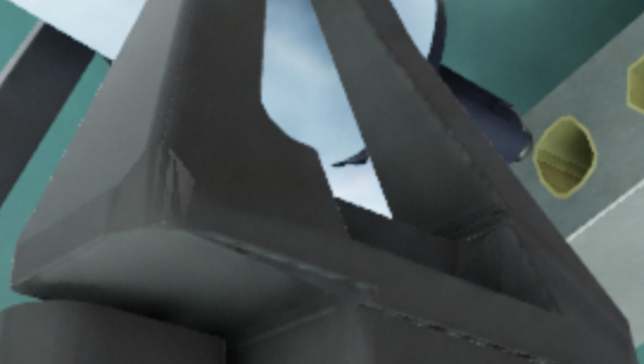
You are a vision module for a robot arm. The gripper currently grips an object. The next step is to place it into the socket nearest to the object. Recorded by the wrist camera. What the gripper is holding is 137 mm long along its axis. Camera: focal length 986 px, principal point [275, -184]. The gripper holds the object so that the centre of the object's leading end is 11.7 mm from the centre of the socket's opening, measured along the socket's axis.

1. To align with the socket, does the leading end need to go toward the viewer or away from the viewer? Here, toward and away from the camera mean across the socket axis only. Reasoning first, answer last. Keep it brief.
Leading end at [526, 148], socket at [564, 156]
Gap along the axis ≈ 11.7 mm
Pushed straight in, it lands at [568, 167]
Its miss has a component of 7.6 px toward the viewer
Scale that way ≈ 3.98 px/mm
Offset = 7.6 / 3.98 = 1.9 mm
=> Away

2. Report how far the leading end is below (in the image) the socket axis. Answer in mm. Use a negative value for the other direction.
+1.6

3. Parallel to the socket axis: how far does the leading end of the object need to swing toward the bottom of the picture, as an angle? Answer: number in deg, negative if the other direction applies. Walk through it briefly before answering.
Leading end at [526, 148]
50 mm back along its center line: [328, 37]
If it were straight, that would be at [319, 55]
The difference has a component of 20.6 px toward the top of the picture
At about 6.01 px/mm, that's 20.6 / 6.01 = 3.4 mm
Its tail end leans asin(3.4 / 50) = 4° that way, so its leading end points toward the bottom of the picture
=> -4
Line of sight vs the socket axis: 44°
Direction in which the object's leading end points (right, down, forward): [0.77, 0.51, 0.39]
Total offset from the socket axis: 2.5 mm
